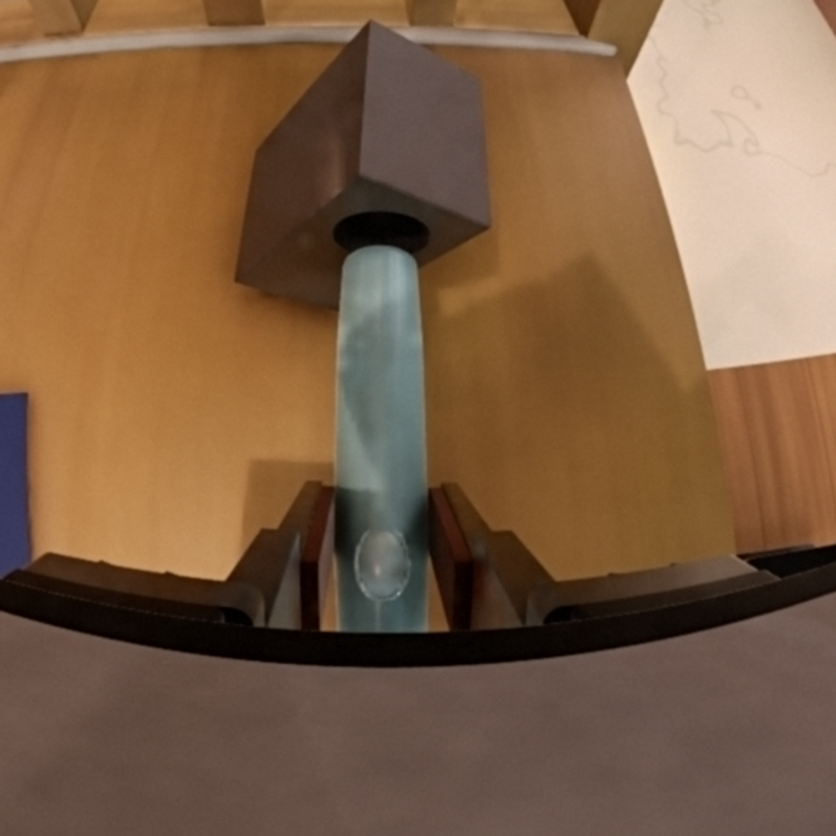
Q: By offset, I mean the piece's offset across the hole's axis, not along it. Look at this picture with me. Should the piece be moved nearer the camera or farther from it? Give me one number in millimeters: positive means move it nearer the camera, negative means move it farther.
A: +3.1 mm

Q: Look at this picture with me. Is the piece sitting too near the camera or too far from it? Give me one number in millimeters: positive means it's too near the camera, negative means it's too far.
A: -3.1 mm

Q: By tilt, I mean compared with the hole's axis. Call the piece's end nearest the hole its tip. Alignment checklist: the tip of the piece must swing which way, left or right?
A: right
